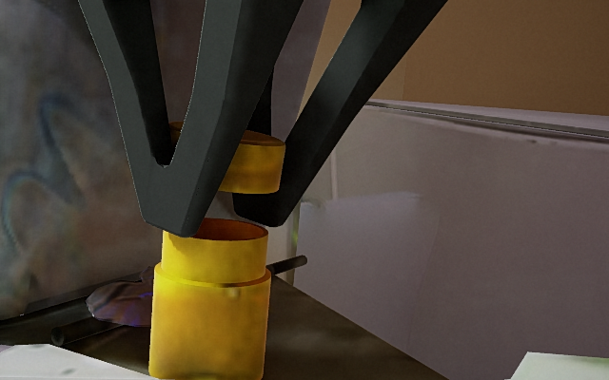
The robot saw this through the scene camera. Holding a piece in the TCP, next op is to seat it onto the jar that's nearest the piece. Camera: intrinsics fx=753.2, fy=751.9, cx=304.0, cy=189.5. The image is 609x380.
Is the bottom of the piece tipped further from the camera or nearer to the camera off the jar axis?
further
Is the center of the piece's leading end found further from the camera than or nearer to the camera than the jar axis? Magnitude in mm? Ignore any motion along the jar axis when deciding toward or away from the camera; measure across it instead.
further, 2 mm
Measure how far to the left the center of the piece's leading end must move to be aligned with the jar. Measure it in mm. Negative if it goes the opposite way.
0
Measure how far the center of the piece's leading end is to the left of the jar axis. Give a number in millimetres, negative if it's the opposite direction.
0
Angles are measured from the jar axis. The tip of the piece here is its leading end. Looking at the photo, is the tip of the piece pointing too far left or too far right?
It's pointing too far left.
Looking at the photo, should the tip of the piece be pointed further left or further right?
It should be pointed further right.
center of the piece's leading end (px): (218, 178)
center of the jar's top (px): (216, 228)
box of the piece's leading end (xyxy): [157, 165, 278, 193]
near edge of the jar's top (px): (215, 240)
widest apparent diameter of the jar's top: 104 px
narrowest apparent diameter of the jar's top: 22 px
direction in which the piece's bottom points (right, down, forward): [-0.17, 0.97, 0.17]
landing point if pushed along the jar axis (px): (215, 226)
